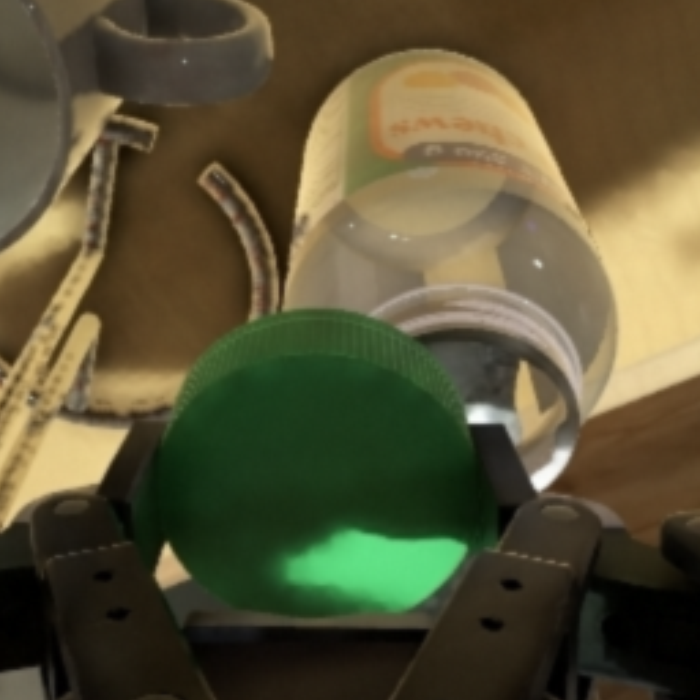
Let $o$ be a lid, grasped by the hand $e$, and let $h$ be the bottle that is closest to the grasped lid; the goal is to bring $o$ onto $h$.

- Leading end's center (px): x=318, y=444
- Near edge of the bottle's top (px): x=459, y=326
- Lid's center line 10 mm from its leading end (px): x=317, y=473
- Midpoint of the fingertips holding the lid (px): x=317, y=464
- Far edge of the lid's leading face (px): x=327, y=567
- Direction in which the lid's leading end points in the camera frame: [0.06, -0.33, 0.94]
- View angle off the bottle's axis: 38°
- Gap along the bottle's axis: 10.9 mm
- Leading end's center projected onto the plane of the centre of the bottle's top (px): x=320, y=410
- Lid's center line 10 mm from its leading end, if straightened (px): x=316, y=478

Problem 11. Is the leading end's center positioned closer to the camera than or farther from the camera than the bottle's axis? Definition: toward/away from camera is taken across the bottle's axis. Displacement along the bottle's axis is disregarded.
Closer

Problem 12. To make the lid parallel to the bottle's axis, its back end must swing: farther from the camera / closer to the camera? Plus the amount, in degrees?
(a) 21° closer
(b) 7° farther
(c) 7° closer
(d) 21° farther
b

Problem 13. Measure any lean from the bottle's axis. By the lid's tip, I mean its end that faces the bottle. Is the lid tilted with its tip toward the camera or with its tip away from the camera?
It's tilted 7° with its tip away from the camera.

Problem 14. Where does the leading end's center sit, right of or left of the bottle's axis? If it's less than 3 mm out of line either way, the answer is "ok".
Left

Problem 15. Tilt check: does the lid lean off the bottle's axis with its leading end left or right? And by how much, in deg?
2° left

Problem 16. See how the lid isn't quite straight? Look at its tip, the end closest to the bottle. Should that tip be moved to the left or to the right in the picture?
Right
